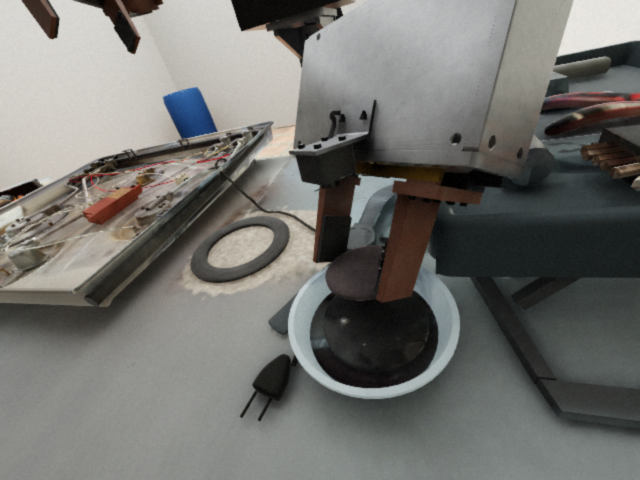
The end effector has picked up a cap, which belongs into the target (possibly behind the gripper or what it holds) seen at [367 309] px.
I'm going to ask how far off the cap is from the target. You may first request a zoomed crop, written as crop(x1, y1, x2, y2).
crop(260, 160, 570, 470)
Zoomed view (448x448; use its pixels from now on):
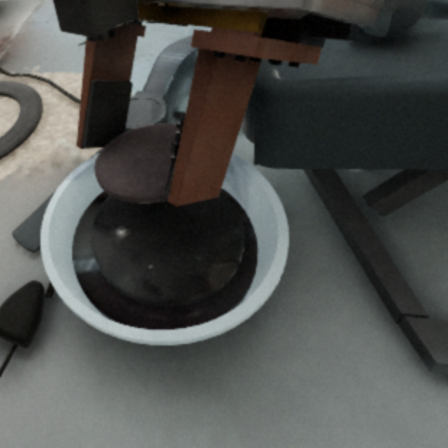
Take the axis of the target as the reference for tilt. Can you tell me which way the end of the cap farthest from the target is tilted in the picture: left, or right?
Left
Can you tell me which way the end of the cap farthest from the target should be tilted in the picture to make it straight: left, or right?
Right
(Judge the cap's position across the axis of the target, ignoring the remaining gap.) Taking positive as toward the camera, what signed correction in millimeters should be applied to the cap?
+20.3 mm
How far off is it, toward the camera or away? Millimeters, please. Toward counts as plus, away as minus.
-20.3 mm
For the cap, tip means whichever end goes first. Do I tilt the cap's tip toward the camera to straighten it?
No.
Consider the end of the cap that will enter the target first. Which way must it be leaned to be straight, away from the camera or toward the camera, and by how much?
Away from the camera, 7°
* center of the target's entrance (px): (155, 215)
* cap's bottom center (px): (153, 162)
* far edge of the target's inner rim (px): (144, 143)
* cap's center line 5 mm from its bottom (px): (151, 154)
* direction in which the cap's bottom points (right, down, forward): [0.26, 0.84, 0.47]
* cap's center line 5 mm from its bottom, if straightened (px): (152, 155)
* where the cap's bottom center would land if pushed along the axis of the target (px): (156, 182)
